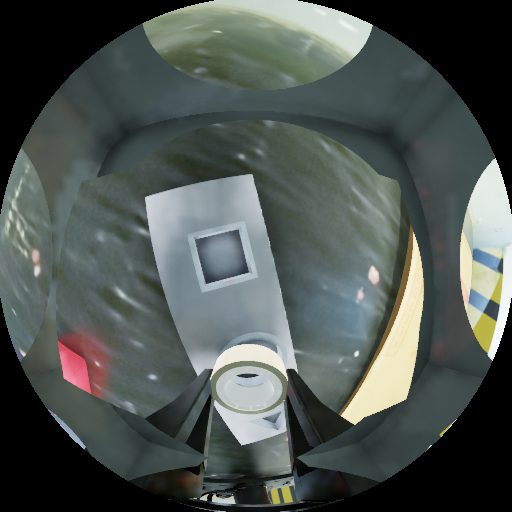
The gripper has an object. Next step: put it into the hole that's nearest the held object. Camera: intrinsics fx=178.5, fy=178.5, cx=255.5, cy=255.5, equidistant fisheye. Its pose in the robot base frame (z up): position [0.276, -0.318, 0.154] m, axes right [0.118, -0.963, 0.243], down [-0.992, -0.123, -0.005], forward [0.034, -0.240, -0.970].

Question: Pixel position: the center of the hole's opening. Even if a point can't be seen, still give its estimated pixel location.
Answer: (254, 363)
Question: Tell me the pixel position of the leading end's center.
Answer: (249, 372)
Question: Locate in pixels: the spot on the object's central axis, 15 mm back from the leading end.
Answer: (249, 388)
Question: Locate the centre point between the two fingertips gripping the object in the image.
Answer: (249, 376)
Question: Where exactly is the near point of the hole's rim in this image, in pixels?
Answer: (244, 340)
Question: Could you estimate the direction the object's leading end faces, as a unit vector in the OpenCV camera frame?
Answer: [-0.01, 0.01, 1.00]
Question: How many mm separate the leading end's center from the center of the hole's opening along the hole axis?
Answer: 19 mm
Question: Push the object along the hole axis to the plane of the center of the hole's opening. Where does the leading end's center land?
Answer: (243, 357)
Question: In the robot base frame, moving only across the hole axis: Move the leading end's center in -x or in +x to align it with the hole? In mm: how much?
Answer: -x, 6 mm
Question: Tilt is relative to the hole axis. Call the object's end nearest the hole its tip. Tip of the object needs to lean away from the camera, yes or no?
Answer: No
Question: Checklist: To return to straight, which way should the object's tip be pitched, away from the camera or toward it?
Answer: The tip should be pitched 4° toward the camera.
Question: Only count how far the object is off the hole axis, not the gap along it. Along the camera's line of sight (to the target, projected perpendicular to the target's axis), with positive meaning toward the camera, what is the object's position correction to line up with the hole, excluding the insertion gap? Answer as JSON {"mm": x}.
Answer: {"mm": -8}
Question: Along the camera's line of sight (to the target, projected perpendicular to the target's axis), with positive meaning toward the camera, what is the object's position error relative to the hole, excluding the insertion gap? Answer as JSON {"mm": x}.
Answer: {"mm": 8}
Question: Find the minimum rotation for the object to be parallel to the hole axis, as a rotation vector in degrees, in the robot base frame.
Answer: [13, 2, 0]
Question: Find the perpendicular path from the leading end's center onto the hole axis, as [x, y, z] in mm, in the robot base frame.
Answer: [-5.6, -7.9, 0.0]
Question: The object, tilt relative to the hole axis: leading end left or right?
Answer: Right
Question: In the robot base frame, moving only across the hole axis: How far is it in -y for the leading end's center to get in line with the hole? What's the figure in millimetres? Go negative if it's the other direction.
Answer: 8
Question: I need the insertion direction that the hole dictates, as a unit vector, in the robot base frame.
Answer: [0.00, 0.00, -1.00]
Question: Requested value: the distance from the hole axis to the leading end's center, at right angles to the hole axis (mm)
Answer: 10 mm
